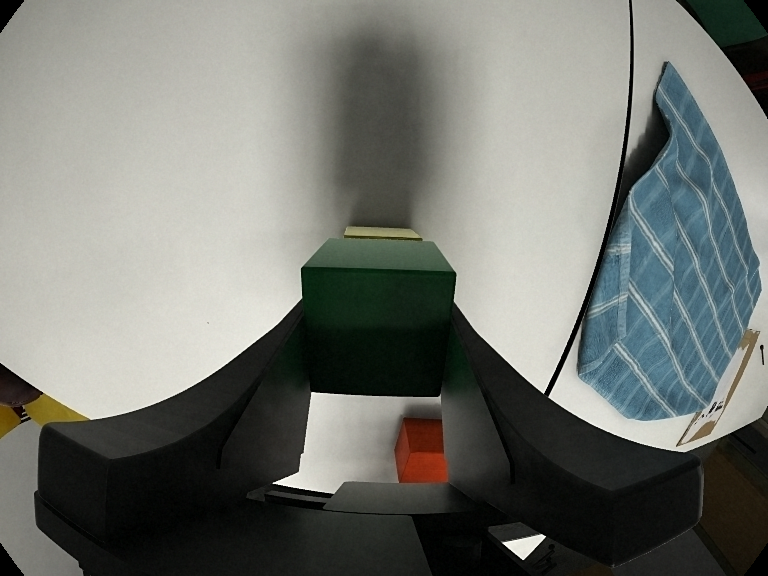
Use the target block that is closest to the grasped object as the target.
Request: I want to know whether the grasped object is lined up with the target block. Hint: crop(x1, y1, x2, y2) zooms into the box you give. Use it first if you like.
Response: crop(230, 180, 460, 410)
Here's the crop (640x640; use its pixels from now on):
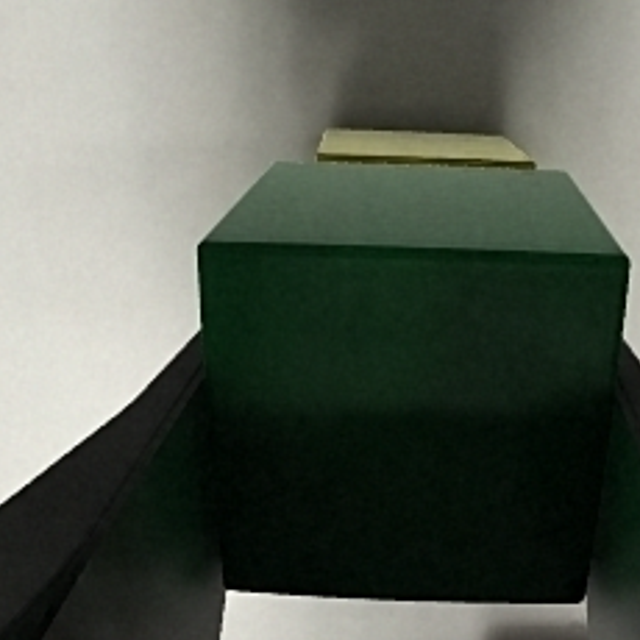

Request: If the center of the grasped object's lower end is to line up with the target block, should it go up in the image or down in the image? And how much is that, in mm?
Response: down, 6.2 mm

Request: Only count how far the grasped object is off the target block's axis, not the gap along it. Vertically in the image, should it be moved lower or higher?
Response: Lower

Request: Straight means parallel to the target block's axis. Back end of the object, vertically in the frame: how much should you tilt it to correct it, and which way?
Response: 2°, up

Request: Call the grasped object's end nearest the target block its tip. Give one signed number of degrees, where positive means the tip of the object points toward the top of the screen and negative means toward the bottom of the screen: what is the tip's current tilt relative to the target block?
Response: 2

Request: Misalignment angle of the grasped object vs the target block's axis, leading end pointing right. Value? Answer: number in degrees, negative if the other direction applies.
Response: 5

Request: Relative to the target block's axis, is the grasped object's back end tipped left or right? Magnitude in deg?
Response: left, 5°
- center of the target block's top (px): (422,265)
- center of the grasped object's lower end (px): (415,305)
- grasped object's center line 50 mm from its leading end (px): (407,446)
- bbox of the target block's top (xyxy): [311, 152, 538, 369]
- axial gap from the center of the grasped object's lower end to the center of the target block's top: 48.9 mm
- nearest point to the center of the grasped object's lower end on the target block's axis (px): (439,338)
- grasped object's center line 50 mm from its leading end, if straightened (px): (439,431)
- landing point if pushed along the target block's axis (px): (403,239)
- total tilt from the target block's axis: 5°
